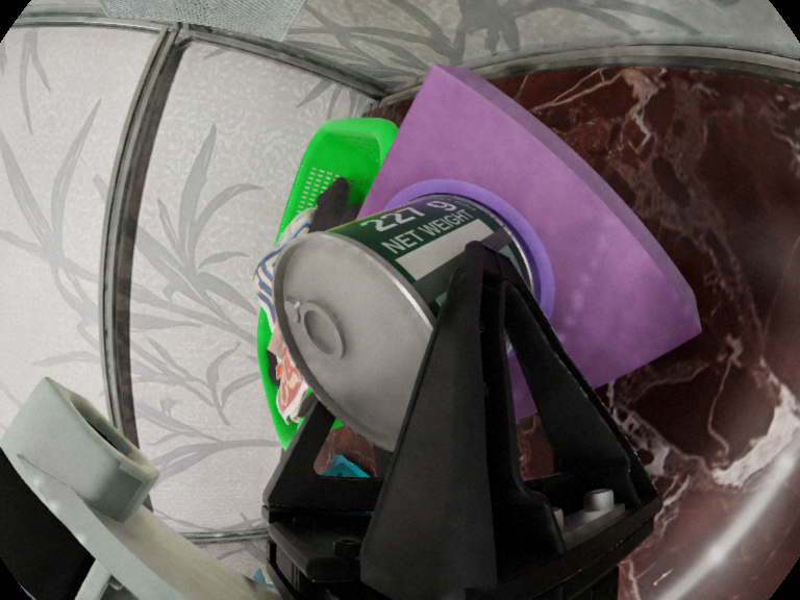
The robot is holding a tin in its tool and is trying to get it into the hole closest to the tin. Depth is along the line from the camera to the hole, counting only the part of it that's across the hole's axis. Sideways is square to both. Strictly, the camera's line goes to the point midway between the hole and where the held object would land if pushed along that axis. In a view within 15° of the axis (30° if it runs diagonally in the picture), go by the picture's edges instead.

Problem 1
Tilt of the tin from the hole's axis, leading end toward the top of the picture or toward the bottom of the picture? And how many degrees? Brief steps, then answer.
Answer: Leading end at (448, 283)
50 mm back along its center line: (366, 343)
If it were straight, that would be at (372, 358)
The difference has a component of 15.4 px toward the top of the picture
At about 3.18 px/mm, that's 15.4 / 3.18 = 4.8 mm
Its tail end leans asin(4.8 / 50) = 6° that way, so its leading end points toward the bottom of the picture
So: 6° down

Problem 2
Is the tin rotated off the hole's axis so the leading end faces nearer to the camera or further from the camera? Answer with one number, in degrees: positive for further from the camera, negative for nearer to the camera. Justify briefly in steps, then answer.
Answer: If it were straight, the tin would be seen about 42° from end-on
It's seen about 39° from end-on
Its tail end leans 42 - 39 = 3° nearer to the camera, so its leading end points further from the camera
So: 3

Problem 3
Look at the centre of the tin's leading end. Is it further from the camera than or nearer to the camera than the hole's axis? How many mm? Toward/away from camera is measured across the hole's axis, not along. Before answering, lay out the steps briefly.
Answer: Leading end at (448, 283), hole at (453, 279)
Gap along the axis ≈ 8.7 mm
Pushed straight in, it lands at (458, 274)
Its miss has a component of 7.1 px nearer to the camera
Scale that way ≈ 1.73 px/mm
Offset = 7.1 / 1.73 = 4.1 mm
So: 4.1 mm nearer

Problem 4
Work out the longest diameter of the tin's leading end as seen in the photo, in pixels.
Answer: 177

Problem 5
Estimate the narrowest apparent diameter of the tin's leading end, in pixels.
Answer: 140

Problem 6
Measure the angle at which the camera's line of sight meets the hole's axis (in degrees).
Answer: 41

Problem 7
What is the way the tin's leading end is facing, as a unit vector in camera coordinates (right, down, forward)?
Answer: [0.61, -0.40, 0.68]

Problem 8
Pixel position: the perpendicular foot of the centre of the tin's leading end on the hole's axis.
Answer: (444, 289)
